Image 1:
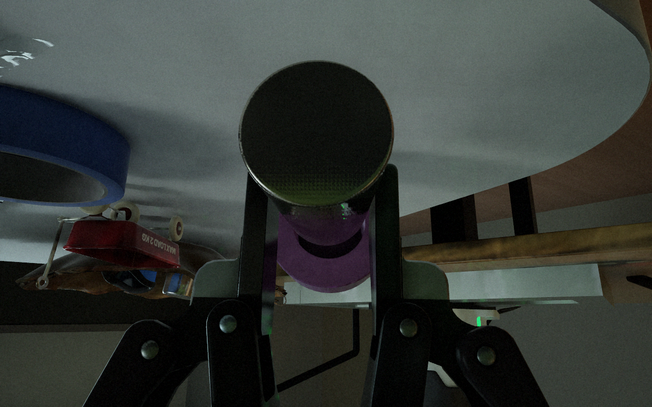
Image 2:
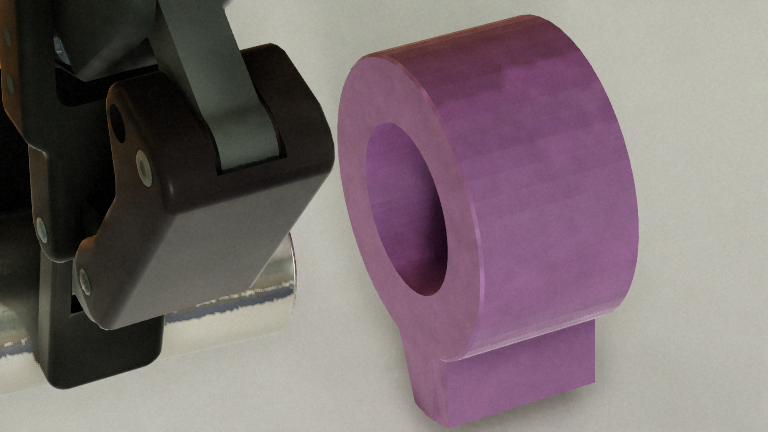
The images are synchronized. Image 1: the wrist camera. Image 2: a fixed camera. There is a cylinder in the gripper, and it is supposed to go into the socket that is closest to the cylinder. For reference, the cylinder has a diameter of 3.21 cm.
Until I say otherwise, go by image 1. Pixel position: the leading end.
[326, 205]
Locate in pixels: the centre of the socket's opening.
[328, 222]
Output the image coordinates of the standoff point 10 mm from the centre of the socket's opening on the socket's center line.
[328, 217]
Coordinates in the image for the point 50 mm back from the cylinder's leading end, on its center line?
[321, 171]
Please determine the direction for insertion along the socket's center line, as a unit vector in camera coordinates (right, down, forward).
[0.03, 0.28, 0.96]
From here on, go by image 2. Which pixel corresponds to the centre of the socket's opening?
[405, 209]
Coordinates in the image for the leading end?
[259, 248]
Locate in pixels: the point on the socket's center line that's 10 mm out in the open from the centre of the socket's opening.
[358, 222]
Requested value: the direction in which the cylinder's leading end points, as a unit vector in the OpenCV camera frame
[0.88, -0.19, 0.44]
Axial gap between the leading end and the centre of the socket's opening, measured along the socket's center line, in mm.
30.7 mm
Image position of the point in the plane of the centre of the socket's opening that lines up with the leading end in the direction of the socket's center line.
[406, 207]
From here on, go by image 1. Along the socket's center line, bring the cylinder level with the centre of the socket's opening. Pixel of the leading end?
[328, 223]
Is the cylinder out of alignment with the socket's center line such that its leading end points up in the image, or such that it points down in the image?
up
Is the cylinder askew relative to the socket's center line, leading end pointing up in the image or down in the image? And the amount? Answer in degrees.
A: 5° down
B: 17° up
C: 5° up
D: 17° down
C
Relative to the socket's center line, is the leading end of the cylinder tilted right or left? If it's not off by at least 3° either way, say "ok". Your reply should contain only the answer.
ok
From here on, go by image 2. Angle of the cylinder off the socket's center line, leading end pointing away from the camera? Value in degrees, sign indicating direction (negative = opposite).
+4
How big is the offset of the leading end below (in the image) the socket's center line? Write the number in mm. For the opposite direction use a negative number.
-0.2
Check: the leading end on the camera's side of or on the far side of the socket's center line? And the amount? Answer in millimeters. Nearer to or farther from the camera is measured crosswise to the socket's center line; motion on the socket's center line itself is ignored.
camera's side, 0.6 mm
